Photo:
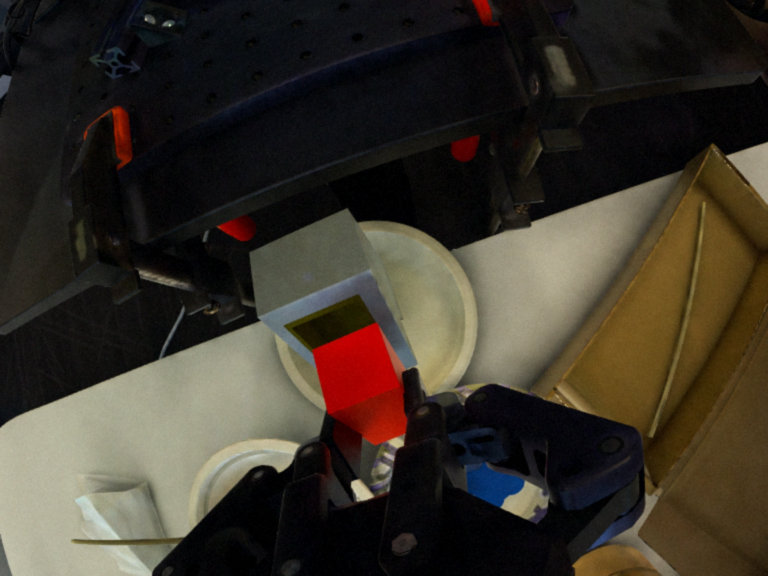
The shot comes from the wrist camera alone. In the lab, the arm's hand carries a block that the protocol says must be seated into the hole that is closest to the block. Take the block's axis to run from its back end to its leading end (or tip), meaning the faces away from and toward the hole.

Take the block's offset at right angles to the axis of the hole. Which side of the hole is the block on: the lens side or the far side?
the lens side
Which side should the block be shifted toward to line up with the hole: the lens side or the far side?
the far side
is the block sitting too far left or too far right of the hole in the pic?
too far right
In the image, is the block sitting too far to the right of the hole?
Yes
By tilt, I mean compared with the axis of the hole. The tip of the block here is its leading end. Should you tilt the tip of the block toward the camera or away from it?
toward
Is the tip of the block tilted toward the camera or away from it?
away
